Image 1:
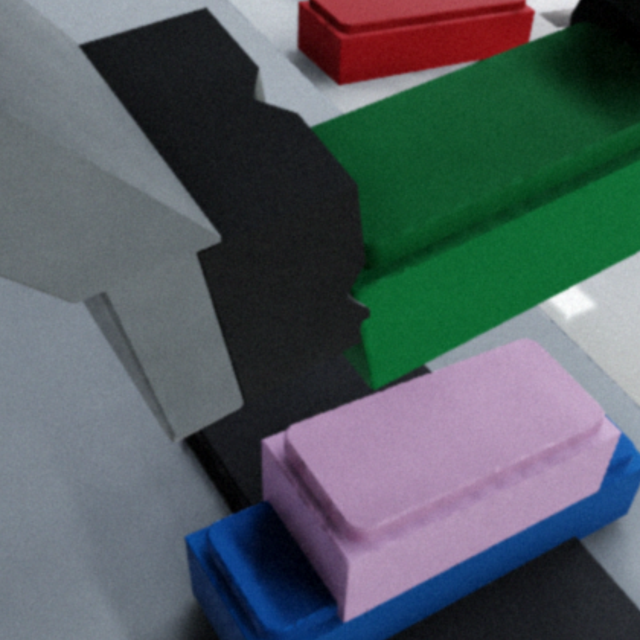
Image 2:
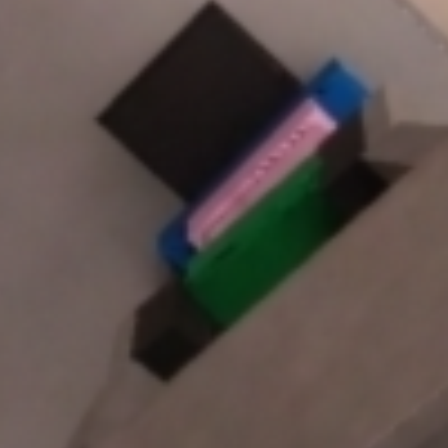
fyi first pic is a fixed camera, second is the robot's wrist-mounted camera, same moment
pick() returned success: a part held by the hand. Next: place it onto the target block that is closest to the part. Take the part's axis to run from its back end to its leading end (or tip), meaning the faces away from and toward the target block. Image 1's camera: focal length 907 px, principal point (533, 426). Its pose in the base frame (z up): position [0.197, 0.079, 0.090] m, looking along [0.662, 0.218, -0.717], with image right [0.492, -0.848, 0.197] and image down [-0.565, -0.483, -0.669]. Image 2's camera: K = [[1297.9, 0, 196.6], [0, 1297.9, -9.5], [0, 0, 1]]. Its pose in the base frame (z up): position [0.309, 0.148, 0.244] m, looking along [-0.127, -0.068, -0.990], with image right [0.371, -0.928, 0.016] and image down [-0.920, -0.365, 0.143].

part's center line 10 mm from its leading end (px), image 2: (289, 261)
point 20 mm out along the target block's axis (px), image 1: (487, 254)
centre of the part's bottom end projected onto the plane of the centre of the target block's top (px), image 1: (459, 405)
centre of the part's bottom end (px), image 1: (492, 242)
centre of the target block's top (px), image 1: (454, 422)
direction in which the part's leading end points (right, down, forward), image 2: [0.15, -0.27, 0.95]

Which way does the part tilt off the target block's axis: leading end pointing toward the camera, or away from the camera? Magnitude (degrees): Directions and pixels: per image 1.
away, 7°

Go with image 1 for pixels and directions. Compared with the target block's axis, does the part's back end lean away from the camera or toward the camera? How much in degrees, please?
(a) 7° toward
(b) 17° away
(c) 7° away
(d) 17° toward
a

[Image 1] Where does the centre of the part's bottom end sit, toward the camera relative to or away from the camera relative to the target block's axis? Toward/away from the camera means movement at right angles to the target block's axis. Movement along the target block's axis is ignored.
away

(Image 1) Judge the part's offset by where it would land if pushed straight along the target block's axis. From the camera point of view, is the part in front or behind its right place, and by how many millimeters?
Behind, 2.4 mm
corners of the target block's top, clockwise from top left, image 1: (275, 426), (531, 332), (615, 417), (355, 537)
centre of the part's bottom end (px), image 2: (295, 232)
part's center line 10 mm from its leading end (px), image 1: (489, 137)
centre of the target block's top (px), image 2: (284, 208)

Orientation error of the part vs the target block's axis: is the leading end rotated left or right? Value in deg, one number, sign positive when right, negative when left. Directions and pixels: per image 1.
10

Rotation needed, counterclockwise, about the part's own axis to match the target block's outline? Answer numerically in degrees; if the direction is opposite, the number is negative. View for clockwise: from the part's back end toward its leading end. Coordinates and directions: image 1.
1
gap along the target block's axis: 19.6 mm
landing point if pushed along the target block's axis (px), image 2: (284, 195)
